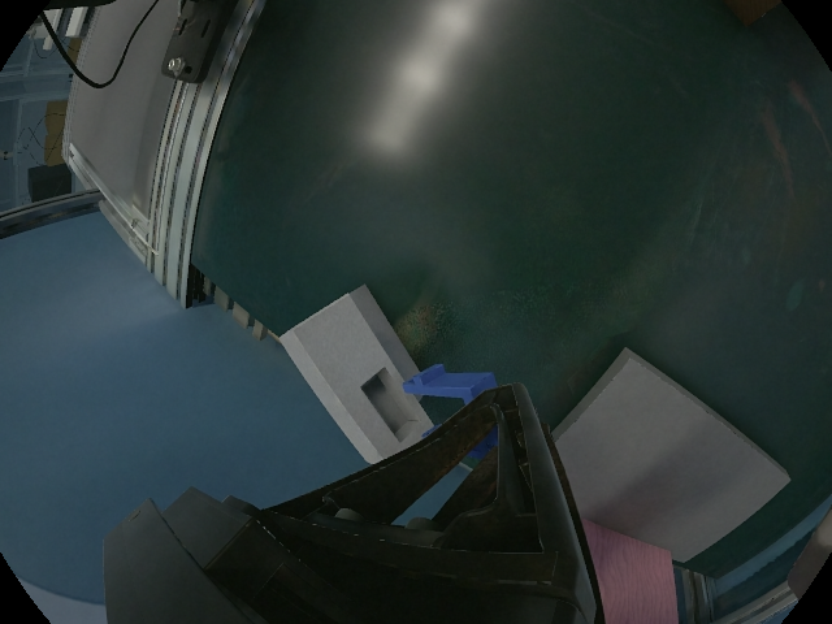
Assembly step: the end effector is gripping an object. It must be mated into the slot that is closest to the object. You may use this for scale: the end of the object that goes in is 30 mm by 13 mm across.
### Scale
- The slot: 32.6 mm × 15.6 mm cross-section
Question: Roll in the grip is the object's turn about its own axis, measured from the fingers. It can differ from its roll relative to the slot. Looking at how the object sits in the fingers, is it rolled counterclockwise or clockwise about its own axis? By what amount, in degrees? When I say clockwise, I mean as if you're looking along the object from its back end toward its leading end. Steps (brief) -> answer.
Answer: Across its leading end, its midline runs from (410, 378) to (431, 436)
Square in the fingers, that would run from (404, 382) to (436, 432)
So it's rolled about 13° clockwise
Answer: 13° clockwise
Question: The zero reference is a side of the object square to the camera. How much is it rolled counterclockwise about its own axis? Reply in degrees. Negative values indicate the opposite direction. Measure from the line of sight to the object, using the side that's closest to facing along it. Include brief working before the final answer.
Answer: Across its leading end, its midline runs from (410, 378) to (431, 436)
Square to the camera, that would run from (426, 376) to (416, 441)
So it's rolled about 34° counterclockwise
Answer: +34
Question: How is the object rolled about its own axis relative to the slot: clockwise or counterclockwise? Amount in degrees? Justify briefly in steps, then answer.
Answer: Across its leading end, its midline runs from (410, 378) to (431, 436)
Matched to the slot, that would run from (404, 382) to (436, 432)
So it's rolled about 13° clockwise
Answer: 13° clockwise
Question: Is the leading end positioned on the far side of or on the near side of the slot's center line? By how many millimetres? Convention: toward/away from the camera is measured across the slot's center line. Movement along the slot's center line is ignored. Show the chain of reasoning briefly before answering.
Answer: Leading end at (421, 408), slot at (392, 405)
Gap along the axis ≈ 7.1 mm
Pushed straight in, it lands at (412, 408)
Its miss has a component of 20.0 px to the far side
Scale that way ≈ 1.83 px/mm
Offset = 20.0 / 1.83 = 10.9 mm
Answer: 10.9 mm to the far side
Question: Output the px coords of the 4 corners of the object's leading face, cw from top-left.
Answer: (400, 383), (420, 373), (440, 431), (422, 443)
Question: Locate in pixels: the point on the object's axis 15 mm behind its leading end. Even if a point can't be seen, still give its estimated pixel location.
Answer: (442, 411)
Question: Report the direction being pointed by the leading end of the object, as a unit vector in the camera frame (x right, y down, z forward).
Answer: [-0.57, 0.15, 0.81]
